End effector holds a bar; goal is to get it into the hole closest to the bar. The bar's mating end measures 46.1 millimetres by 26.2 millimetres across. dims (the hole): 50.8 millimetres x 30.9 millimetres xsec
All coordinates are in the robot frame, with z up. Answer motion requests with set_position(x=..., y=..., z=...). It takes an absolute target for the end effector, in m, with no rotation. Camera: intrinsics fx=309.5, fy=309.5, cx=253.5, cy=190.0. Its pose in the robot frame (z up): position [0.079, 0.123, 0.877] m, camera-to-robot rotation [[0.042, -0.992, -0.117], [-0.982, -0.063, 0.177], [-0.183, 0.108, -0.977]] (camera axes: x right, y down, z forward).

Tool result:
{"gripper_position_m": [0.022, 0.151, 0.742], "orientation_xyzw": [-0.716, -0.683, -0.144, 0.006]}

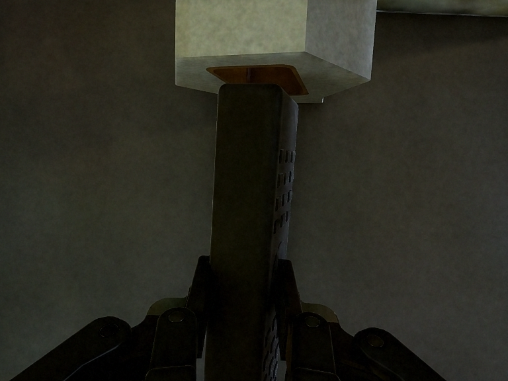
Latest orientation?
[-0.716, -0.683, -0.144, 0.006]
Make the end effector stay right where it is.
set_position(x=0.022, y=0.151, z=0.742)
